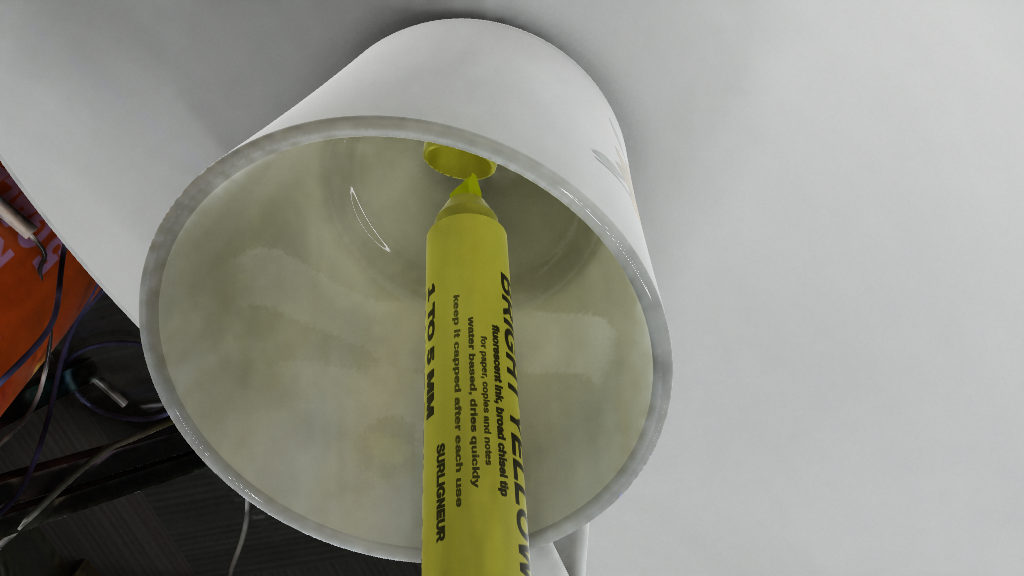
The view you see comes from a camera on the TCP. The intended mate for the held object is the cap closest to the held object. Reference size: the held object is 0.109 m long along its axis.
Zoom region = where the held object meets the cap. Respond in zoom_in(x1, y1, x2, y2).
zoom_in(340, 80, 610, 350)
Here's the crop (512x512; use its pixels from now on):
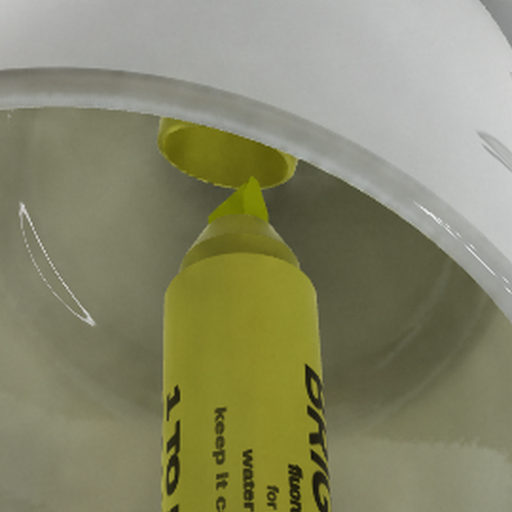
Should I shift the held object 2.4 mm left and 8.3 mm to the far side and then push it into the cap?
No. Swing the held object's back end 10.3 degrees left and 17.7 degrees to the far side, pivoting on its leading end. Then make that move, and push it straight in.
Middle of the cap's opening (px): (225, 157)
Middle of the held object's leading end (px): (241, 185)
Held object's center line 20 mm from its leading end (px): (245, 330)
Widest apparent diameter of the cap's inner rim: 128 px
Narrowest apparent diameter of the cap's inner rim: 56 px
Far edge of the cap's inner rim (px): (220, 184)
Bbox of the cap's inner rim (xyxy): [163, 125, 288, 187]
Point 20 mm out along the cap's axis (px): (190, 317)
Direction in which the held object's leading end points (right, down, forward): [-0.05, -0.81, 0.58]
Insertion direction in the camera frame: [0.18, -0.93, 0.33]
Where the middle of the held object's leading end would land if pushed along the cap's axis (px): (253, 130)
